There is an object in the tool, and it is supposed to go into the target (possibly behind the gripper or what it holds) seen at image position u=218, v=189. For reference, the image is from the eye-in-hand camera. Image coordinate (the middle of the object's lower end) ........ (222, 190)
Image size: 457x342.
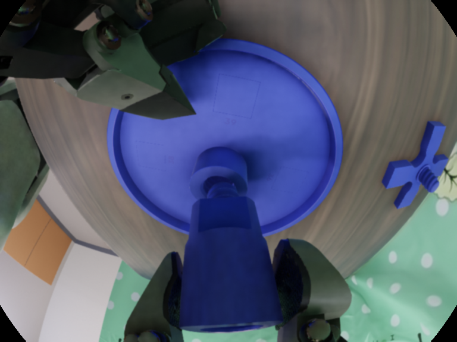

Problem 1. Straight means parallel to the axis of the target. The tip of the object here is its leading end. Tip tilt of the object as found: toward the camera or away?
As found, the tip is tilted 4° away from the camera.
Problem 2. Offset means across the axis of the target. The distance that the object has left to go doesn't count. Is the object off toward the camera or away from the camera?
toward the camera
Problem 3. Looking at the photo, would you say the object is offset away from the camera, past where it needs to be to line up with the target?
No
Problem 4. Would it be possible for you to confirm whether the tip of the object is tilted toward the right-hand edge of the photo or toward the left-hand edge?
It is tilted toward the left-hand edge.
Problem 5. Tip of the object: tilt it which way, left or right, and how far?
6° to the right
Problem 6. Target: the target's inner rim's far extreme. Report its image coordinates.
(216, 200)
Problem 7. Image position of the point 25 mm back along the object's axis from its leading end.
(224, 217)
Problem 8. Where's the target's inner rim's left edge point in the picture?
(200, 186)
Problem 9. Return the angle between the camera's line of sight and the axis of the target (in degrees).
45
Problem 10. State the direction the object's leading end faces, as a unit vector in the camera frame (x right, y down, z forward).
[-0.06, -0.57, 0.82]
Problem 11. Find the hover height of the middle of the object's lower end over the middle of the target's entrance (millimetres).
3.8
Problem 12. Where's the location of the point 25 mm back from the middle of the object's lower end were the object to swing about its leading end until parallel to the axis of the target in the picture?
(219, 219)
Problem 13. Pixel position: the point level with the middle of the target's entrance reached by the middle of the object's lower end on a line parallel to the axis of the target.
(223, 187)
